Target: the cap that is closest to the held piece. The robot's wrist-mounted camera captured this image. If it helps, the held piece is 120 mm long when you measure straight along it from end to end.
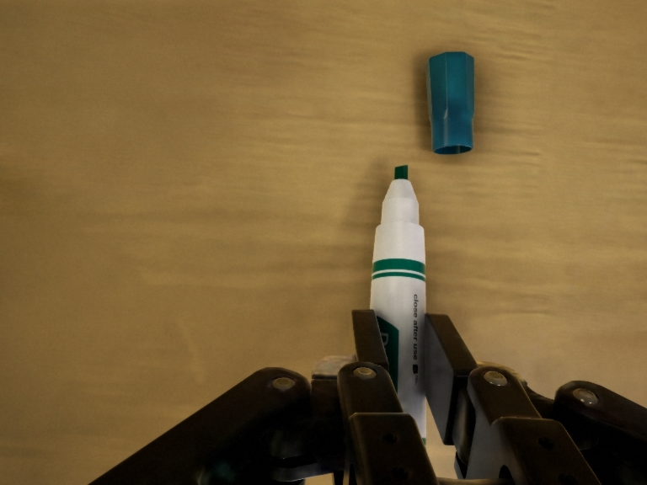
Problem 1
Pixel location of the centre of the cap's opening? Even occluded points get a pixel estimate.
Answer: [452, 150]

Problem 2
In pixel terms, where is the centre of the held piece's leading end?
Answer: [402, 163]

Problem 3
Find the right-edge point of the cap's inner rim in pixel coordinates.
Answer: [471, 148]

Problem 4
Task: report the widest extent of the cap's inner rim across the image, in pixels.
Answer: 37 px

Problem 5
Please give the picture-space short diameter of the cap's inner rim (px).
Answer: 8 px

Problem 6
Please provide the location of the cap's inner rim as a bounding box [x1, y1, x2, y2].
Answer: [434, 145, 471, 154]

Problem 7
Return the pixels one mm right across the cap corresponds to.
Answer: 2.9

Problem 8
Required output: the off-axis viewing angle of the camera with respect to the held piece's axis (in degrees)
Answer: 63.7 degrees

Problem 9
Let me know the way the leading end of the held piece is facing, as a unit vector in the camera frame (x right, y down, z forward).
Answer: [0.07, -0.95, 0.31]

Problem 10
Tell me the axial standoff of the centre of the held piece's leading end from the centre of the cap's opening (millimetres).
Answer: 6 mm

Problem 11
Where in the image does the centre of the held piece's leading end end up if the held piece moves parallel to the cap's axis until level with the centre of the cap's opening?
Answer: [402, 146]

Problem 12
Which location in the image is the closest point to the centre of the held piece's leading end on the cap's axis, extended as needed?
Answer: [453, 166]

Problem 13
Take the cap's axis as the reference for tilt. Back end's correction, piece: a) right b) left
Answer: a

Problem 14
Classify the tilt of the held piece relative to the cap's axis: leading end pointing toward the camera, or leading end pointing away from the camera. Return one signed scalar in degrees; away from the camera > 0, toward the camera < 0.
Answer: 14.5

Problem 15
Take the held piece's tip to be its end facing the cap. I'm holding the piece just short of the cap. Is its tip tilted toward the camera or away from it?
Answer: Away from the camera.

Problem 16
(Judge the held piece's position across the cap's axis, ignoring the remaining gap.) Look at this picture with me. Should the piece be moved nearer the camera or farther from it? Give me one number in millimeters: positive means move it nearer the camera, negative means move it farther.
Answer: -10 mm

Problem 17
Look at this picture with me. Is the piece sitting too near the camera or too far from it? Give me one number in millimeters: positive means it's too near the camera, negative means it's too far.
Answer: +10 mm
